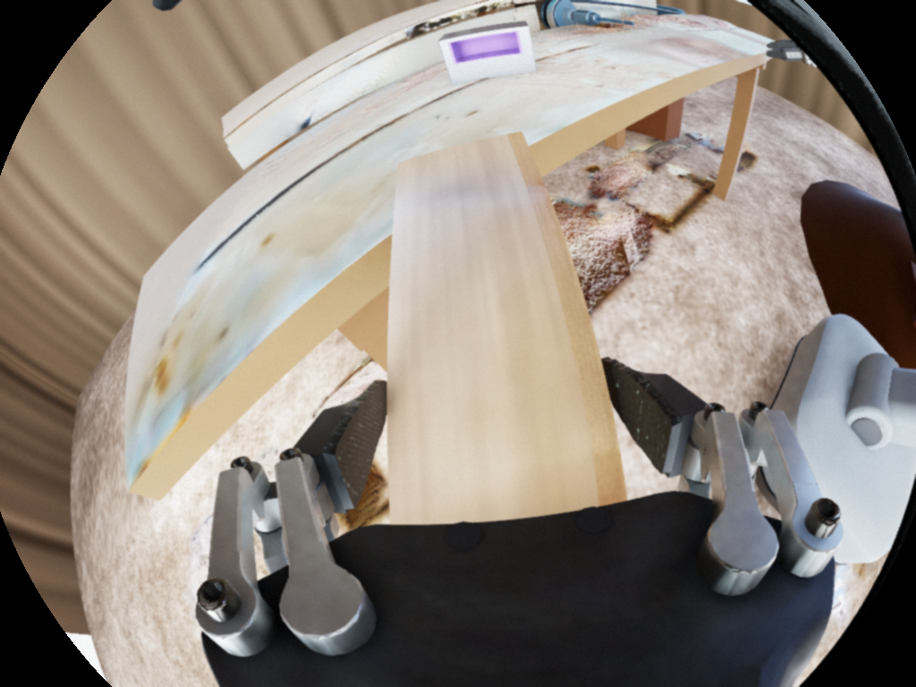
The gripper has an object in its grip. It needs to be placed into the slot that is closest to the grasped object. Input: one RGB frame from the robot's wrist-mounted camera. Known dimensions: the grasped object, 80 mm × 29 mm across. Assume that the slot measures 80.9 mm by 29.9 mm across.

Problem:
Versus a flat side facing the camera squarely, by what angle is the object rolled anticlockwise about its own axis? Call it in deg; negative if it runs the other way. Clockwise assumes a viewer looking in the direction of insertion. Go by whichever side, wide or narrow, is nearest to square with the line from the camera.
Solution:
7
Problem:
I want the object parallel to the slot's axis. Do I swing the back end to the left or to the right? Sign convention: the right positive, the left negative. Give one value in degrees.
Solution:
-10
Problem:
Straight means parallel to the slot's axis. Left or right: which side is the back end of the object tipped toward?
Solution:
Right
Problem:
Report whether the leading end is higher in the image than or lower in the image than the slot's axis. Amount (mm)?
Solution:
lower, 25.6 mm
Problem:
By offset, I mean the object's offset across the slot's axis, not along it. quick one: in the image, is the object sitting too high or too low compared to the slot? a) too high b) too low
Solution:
b
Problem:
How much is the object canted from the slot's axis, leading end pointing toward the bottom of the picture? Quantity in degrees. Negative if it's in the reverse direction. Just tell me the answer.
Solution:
-2
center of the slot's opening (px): (485,47)
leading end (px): (464,162)
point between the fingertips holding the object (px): (492,376)
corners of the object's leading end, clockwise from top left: (398,162), (521,131), (527,166), (413,193)
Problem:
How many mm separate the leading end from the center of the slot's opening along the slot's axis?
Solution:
Can't tell exactly when looking along the axis: probably 223 to 271 mm. A look from the side would settle it.
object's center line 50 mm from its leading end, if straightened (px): (455,208)
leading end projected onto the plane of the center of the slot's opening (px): (484,64)
